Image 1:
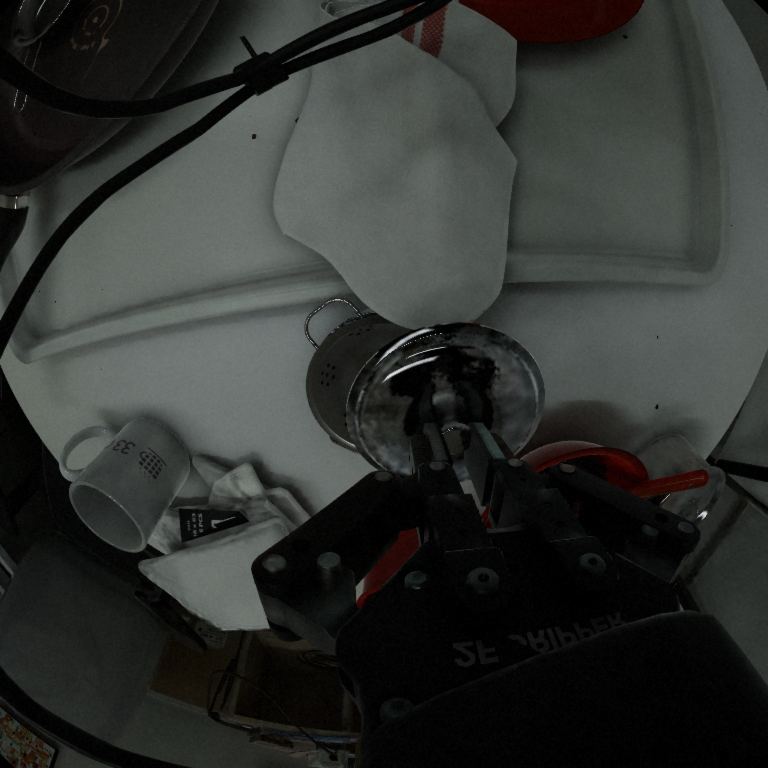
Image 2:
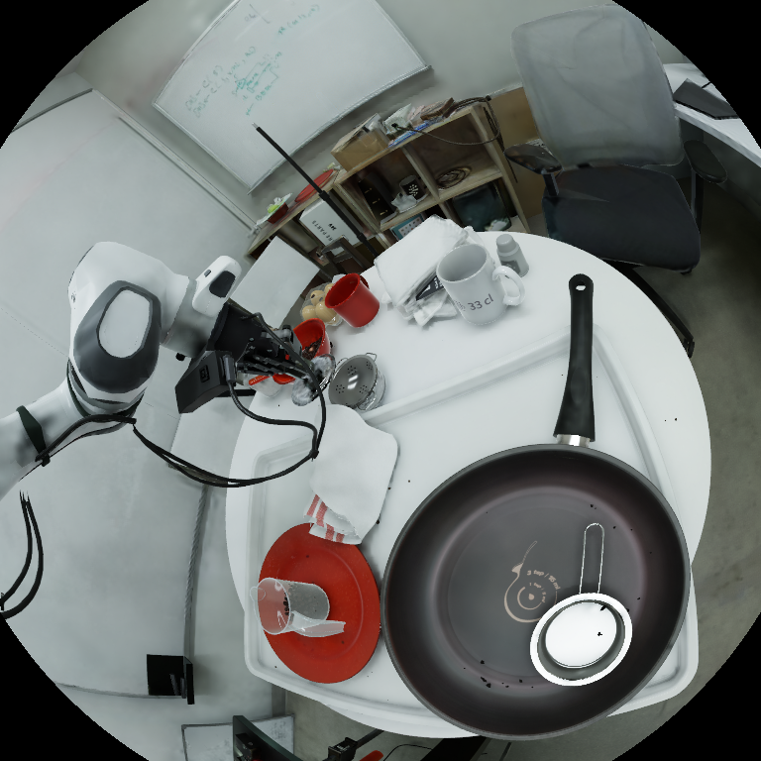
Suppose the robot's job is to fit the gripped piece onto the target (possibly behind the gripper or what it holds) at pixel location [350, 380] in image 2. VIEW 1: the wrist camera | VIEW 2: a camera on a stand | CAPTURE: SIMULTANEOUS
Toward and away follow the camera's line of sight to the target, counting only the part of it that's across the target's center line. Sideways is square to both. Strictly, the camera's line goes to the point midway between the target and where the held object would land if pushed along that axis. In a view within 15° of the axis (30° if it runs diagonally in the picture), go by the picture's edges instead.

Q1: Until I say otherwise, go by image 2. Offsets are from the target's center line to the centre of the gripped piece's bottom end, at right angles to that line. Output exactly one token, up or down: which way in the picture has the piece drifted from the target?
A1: down
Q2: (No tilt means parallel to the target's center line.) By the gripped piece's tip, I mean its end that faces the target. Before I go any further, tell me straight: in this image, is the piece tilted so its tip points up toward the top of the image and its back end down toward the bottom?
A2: No
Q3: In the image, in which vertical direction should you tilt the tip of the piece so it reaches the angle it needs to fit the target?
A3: Up
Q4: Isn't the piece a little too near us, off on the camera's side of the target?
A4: No
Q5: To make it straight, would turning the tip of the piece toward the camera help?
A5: No
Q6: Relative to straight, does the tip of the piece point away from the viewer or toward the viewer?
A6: toward
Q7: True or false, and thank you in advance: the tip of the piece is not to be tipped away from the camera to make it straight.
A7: False
